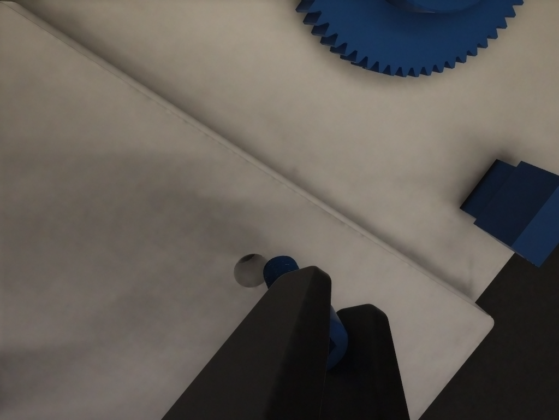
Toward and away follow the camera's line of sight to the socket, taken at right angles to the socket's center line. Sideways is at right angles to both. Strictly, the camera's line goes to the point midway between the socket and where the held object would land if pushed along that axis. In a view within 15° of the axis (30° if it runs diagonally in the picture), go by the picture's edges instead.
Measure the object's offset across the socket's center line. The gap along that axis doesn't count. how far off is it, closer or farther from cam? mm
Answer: closer, 2.1 mm
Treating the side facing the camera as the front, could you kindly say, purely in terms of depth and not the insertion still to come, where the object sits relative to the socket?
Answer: In front of it
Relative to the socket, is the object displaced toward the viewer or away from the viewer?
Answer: Toward the viewer
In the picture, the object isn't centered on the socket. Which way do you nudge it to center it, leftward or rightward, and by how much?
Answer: Leftward, 5.9 mm
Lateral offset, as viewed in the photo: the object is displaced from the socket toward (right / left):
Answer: Right
